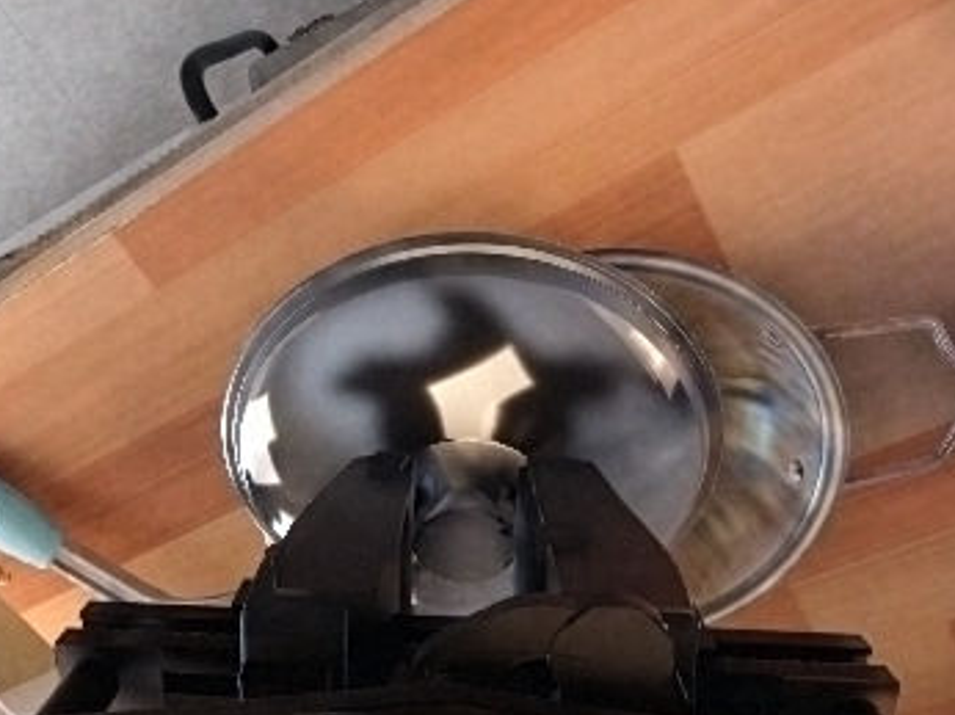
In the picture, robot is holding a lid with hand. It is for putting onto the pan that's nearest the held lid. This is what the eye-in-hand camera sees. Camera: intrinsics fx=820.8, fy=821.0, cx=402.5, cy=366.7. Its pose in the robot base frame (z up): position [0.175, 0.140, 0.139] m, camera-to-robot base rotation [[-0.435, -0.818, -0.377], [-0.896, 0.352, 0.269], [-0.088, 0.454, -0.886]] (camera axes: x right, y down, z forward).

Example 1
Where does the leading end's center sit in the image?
(466, 454)
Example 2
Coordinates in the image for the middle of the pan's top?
(598, 475)
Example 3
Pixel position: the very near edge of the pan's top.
(585, 249)
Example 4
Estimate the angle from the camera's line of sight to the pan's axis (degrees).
35
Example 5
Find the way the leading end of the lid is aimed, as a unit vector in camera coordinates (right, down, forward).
[0.07, -0.56, 0.82]
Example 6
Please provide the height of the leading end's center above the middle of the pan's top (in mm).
13.7
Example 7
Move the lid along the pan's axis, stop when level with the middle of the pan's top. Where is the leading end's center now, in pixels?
(467, 416)
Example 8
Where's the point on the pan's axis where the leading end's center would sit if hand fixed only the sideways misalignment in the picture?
(607, 516)
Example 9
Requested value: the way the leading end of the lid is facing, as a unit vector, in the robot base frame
[0.12, -0.04, -0.99]
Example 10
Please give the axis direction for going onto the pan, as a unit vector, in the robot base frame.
[0.00, 0.00, -1.00]
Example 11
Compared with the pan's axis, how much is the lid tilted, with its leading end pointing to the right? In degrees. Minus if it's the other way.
0
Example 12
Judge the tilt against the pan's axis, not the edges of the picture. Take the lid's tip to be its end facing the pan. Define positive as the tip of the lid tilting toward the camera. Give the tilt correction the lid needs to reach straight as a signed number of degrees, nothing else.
-7
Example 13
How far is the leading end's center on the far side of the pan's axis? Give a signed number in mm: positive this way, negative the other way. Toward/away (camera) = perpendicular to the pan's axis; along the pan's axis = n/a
-16.7
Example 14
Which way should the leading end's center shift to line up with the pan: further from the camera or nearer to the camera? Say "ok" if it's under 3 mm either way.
Further
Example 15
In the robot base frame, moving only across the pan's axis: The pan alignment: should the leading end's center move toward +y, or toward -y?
-y
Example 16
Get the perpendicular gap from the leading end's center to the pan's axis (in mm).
30.0
